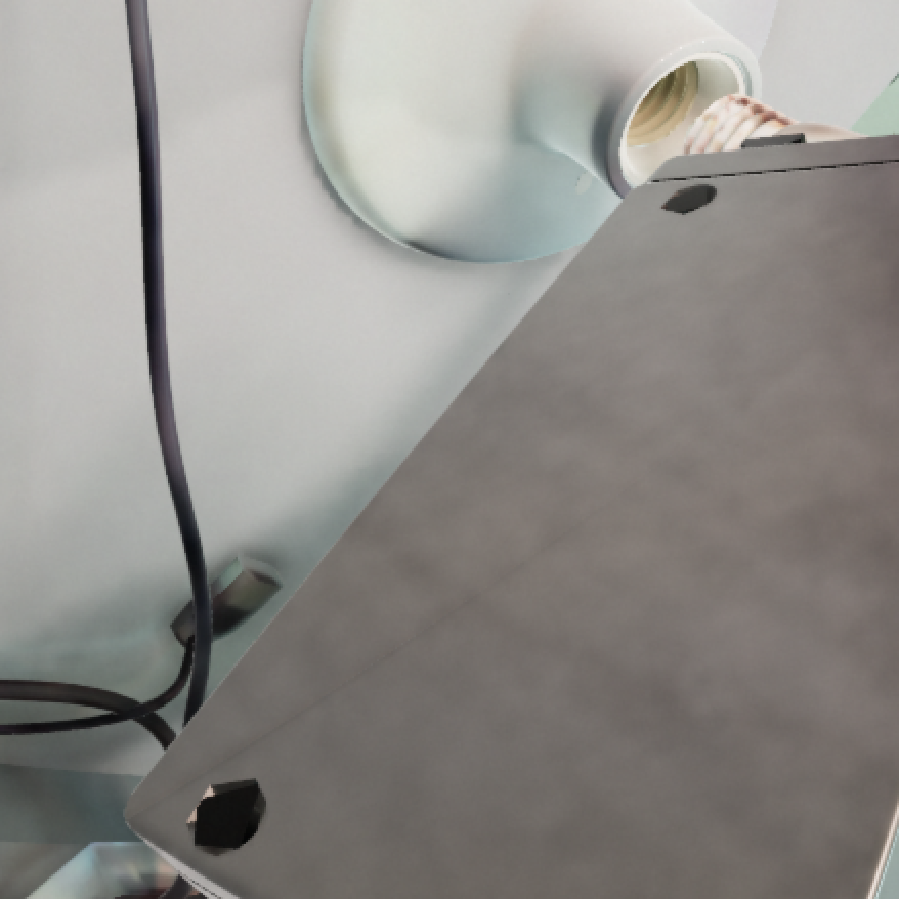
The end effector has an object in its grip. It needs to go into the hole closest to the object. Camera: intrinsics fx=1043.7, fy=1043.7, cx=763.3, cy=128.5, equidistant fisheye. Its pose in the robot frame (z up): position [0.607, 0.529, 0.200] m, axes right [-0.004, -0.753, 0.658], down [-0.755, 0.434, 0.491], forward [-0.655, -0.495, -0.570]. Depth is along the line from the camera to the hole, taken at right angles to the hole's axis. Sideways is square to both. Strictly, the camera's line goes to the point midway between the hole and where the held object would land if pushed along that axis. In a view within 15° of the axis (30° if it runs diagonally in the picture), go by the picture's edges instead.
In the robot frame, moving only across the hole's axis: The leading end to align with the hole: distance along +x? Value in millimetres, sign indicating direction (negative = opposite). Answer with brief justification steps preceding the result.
Move toward the bottom of the picture ≈ 0.0 mm, along [-0.56, 0.83, 0.00]
Move to the far side ≈ -0.2 mm, along [-0.83, -0.56, 0.00]
x: 0.0 × -0.56 + -0.2 × -0.83 = 0.2 mm
So: 0.2
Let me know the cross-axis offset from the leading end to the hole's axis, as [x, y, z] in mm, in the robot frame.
[0.2, 0.1, 0.0]
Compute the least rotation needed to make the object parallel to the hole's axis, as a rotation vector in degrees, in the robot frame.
[-6, -3, 0]
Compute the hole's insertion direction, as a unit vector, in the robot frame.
[0.00, 0.00, -1.00]
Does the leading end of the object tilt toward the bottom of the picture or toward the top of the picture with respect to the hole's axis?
Down
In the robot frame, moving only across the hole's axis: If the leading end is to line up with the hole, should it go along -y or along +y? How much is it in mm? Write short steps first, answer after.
Move toward the bottom of the picture ≈ 0.0 mm, along [-0.56, 0.83, 0.00]
Move to the far side ≈ -0.2 mm, along [-0.83, -0.56, 0.00]
y: 0.0 × 0.83 + -0.2 × -0.56 = 0.1 mm
So: +y, 0.1 mm
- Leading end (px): (696, 132)
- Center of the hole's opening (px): (688, 126)
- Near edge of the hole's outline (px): (645, 92)
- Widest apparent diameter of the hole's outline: 165 px
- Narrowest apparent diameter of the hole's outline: 102 px
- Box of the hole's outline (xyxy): [621, 52, 751, 196]
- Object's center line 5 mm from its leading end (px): (712, 141)
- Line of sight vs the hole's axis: 52°
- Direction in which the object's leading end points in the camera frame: [-0.74, -0.40, 0.55]
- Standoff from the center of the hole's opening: 2.8 mm
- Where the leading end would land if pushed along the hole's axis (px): (689, 126)
